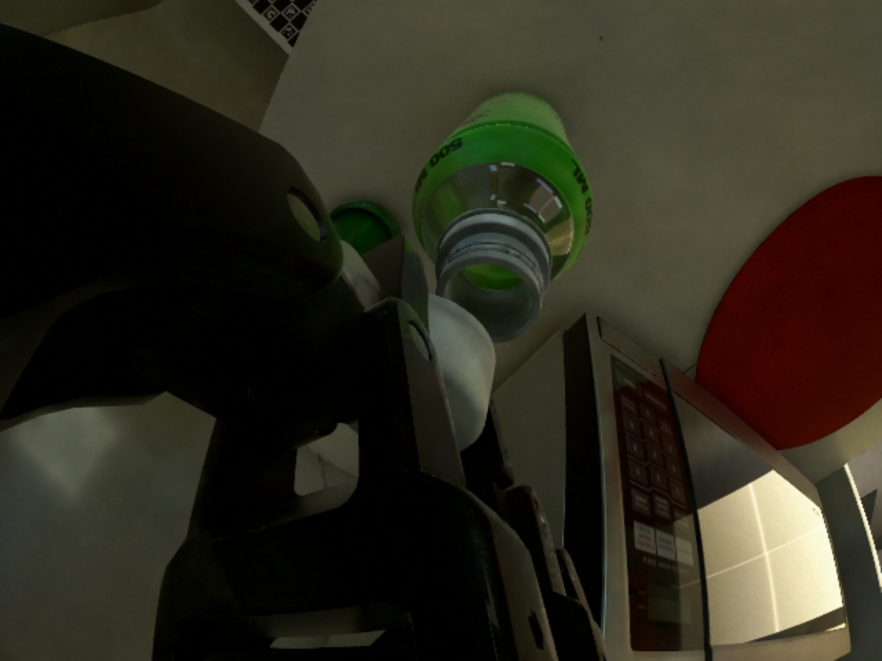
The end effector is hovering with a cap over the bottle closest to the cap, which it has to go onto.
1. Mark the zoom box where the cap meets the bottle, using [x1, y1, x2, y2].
[300, 200, 600, 500]
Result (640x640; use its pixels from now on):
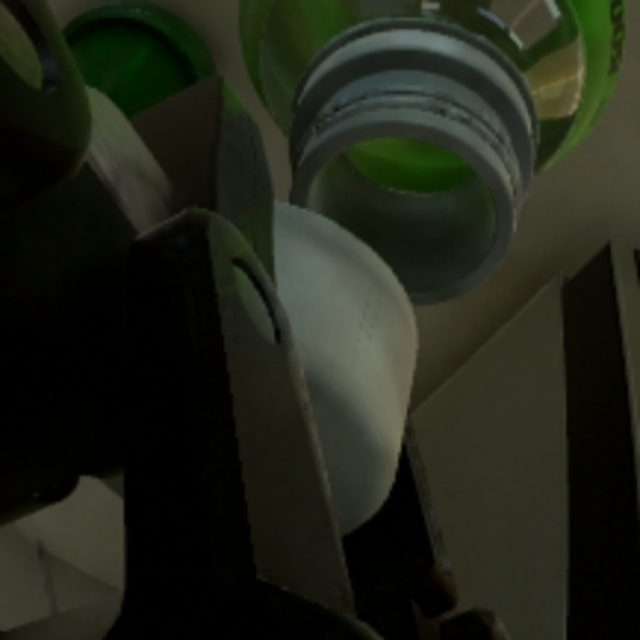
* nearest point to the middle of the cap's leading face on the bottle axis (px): (379, 328)
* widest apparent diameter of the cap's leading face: 308 px
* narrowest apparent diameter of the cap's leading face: 221 px
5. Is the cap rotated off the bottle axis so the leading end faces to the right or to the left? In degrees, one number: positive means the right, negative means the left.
0
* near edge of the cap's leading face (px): (290, 196)
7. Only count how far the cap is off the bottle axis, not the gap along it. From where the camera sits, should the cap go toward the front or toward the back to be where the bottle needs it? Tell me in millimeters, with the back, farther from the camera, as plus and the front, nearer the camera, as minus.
-3 mm
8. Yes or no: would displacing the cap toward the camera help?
Yes
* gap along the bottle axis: 18 mm
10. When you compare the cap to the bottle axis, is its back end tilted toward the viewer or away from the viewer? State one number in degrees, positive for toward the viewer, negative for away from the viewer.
0
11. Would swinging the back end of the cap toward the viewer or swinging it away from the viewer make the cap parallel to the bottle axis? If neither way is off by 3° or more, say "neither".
neither
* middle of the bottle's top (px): (400, 221)
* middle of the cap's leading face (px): (264, 319)
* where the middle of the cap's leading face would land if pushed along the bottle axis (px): (301, 215)
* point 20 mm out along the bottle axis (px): (376, 344)
